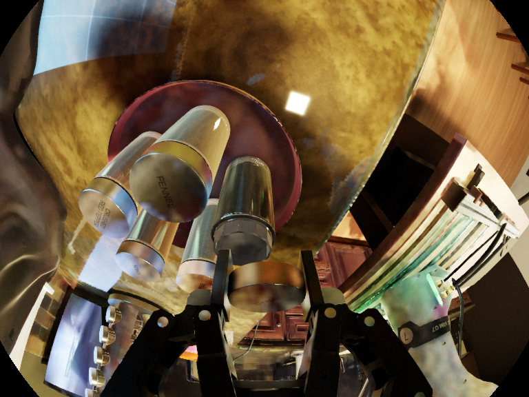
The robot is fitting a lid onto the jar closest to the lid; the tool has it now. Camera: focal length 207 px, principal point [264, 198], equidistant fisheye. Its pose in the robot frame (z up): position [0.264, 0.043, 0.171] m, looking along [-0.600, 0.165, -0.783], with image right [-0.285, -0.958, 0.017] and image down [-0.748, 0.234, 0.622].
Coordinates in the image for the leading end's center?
[266, 280]

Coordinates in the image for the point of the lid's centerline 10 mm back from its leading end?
[266, 296]

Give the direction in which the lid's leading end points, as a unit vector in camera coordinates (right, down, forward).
[-0.03, -0.65, 0.76]

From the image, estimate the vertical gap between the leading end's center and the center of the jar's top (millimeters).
20.7 mm

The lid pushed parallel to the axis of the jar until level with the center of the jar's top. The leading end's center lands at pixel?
[265, 252]

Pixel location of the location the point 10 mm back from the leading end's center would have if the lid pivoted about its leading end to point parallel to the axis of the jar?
[266, 296]

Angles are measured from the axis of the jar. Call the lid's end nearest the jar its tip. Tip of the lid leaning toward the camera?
Yes

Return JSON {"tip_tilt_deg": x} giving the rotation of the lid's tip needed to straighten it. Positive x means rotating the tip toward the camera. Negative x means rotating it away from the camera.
{"tip_tilt_deg": -2}

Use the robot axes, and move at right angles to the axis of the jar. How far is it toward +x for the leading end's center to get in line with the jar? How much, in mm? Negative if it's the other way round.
5.7

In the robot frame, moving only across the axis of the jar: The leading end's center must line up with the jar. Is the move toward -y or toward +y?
+y

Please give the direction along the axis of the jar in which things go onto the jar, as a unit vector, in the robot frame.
[0.00, 0.00, -1.00]

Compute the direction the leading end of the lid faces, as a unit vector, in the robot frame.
[0.04, 0.01, -1.00]

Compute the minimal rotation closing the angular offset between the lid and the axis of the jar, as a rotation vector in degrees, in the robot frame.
[0, 2, 0]
